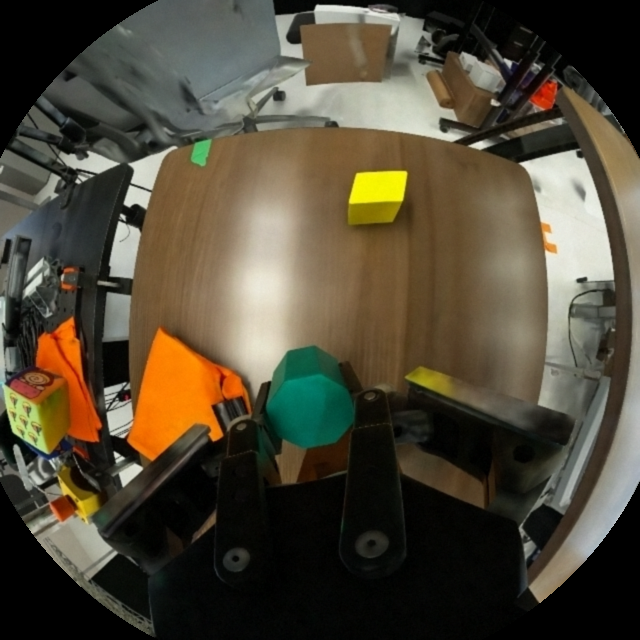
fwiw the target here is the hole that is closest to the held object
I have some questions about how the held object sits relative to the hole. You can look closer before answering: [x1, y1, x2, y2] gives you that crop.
[160, 310, 410, 560]
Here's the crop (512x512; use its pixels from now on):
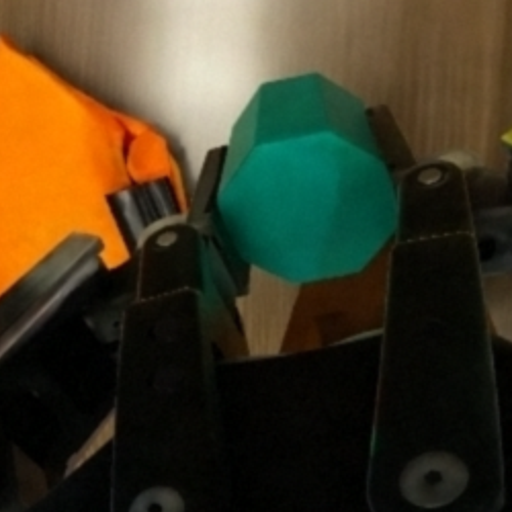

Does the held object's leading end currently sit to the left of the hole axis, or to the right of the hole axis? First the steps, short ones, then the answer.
Leading end at (321, 231), hole at (374, 343)
Gap along the axis ≈ 39.4 mm
Pushed straight in, it lands at (355, 347)
Its miss has a component of 19.5 px to the left
Scale that way ≈ 3.5 px/mm
Offset = 19.5 / 3.5 = 5.6 mm
Final answer: Left

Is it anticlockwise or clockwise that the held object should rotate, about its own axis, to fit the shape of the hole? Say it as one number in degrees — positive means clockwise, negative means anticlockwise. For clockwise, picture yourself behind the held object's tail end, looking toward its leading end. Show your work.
Across its leading end, its midline runs from (286, 237) to (355, 224)
Matched to the hole, that would run from (286, 234) to (355, 226)
So it's rolled about 8° anticlockwise
Final answer: 8

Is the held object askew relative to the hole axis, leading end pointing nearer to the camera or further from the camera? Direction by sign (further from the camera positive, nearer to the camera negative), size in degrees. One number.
15

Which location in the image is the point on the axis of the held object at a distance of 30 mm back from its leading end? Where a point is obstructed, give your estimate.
(296, 131)

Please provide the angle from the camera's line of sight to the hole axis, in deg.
55°

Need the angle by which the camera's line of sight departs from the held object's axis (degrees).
54°

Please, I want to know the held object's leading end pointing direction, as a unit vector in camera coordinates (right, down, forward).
[0.19, 0.96, 0.22]

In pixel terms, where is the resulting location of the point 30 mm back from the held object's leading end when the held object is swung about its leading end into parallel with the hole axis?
(292, 123)

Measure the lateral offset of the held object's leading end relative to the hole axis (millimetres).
5.6 mm
